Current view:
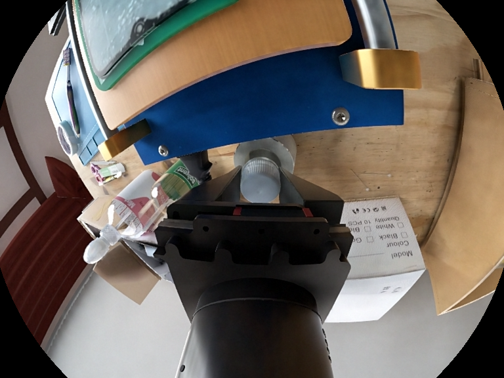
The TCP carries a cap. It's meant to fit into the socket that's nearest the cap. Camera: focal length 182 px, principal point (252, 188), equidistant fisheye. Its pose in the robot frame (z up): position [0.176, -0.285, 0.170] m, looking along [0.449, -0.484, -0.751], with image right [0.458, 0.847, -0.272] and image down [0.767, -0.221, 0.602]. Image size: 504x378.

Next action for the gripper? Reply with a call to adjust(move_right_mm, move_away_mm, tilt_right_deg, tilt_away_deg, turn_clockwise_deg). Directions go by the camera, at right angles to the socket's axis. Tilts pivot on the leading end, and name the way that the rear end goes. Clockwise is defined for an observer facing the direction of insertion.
adjust(-1.4, -2.6, -12, 5, 0)

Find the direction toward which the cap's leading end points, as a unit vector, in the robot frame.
[-0.09, -0.20, -0.98]

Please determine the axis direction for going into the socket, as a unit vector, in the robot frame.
[0.00, 0.00, -1.00]

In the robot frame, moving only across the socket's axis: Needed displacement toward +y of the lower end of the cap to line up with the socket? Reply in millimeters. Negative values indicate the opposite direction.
1

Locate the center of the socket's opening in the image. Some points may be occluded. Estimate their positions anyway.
(262, 165)

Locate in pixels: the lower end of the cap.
(260, 173)

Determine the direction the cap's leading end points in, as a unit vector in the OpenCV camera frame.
[0.05, -0.61, 0.79]

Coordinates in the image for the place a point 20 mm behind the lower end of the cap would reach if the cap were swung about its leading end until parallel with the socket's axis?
(254, 186)

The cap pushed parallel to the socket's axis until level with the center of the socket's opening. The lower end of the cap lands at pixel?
(263, 168)

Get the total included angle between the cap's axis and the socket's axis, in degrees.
13 deg
